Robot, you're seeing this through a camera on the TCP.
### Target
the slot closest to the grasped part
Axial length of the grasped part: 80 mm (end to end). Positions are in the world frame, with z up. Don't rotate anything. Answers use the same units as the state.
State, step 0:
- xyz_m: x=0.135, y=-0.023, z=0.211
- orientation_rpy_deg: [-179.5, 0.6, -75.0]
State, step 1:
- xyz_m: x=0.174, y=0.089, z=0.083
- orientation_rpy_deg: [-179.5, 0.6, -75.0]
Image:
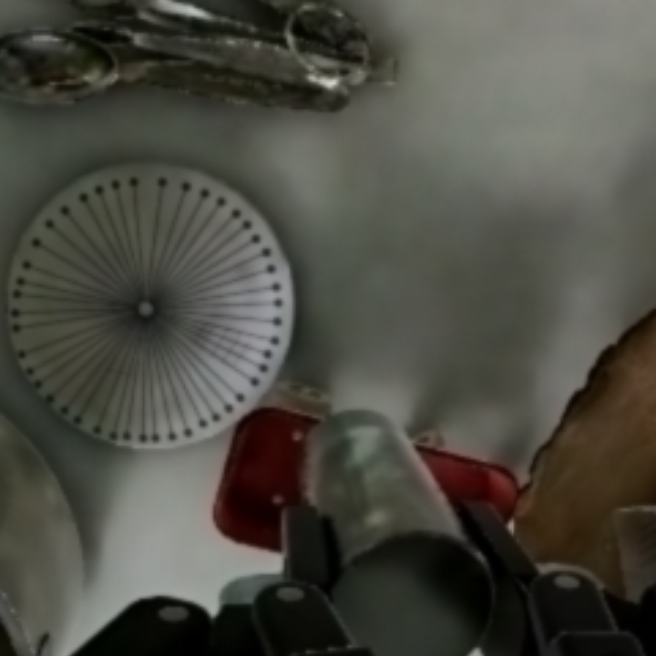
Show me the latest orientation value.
[-179.5, 0.6, -75.0]
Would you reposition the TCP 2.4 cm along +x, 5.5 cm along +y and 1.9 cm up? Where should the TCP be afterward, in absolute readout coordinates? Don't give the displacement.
x=0.198, y=0.144, z=0.102
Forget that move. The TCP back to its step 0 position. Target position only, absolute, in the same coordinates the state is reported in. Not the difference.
x=0.135, y=-0.023, z=0.211
